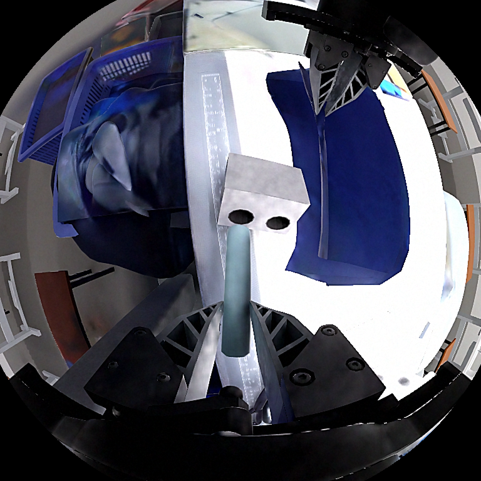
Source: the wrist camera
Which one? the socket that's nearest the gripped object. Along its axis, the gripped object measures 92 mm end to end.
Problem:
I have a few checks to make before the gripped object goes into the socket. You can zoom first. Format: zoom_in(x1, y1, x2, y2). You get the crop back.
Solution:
zoom_in(170, 200, 300, 330)
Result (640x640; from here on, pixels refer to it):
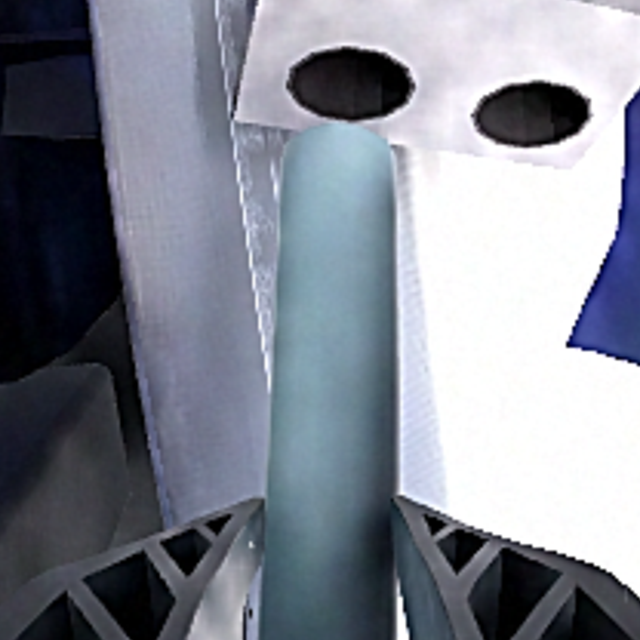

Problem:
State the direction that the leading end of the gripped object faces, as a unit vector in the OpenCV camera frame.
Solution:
[0.02, -0.87, 0.50]

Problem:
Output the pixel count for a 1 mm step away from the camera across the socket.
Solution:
3.5

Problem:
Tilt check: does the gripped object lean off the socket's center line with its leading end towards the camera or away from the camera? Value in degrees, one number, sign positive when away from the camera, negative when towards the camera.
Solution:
0

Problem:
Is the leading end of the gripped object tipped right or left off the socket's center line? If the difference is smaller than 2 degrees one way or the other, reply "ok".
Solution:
ok

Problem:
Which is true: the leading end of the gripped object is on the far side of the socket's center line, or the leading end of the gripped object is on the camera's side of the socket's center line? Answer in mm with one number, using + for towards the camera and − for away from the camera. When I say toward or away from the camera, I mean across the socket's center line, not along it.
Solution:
2

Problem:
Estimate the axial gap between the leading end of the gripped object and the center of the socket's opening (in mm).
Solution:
12

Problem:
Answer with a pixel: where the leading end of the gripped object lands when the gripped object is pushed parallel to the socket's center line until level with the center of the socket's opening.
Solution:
(341, 80)

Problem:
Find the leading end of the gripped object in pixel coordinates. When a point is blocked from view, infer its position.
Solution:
(338, 142)

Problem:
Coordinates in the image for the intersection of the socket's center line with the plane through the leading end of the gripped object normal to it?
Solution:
(348, 148)

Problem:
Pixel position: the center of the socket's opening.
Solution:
(350, 86)

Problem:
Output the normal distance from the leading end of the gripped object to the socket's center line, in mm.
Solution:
2
